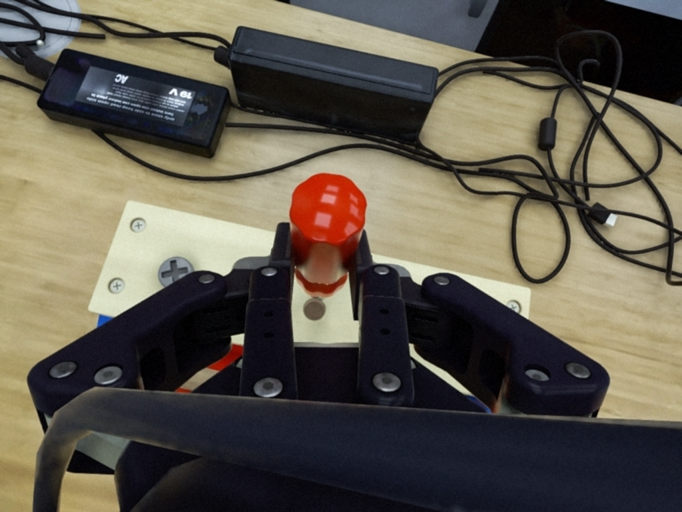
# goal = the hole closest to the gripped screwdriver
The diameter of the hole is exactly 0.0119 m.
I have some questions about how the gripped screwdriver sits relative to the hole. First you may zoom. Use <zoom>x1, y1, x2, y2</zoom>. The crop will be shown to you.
<zoom>270, 250, 370, 350</zoom>
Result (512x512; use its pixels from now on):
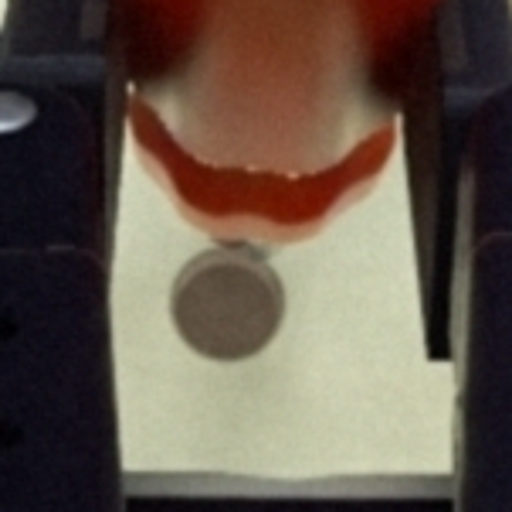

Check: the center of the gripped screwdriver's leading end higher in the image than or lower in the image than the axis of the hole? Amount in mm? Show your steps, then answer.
Lower end at [250, 237], hole at [227, 303]
Gap along the axis ≈ 2.2 mm
Pushed straight in, it lands at [250, 241]
Its miss has a component of 62.5 px up in the image
Scale that way ≈ 8.75 px/mm
Offset = 62.5 / 8.75 = 7.1 mm
Final answer: Higher, 7.1 mm

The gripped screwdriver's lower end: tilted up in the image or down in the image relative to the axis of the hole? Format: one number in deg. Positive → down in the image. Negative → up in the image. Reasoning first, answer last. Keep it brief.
Lower end at [250, 237]
50 mm back along its center line: [263, 120]
If it were straight, that would be at [263, 130]
The difference has a component of 9.8 px up in the image
At about 10.46 px/mm, that's 9.8 / 10.46 = 0.9 mm
Its back end leans asin(0.9 / 50) = 1° that way, so its lower end points down in the image
Final answer: 1
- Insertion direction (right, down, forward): [-0.07, 0.28, 0.96]
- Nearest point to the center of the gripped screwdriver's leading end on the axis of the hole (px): [227, 299]
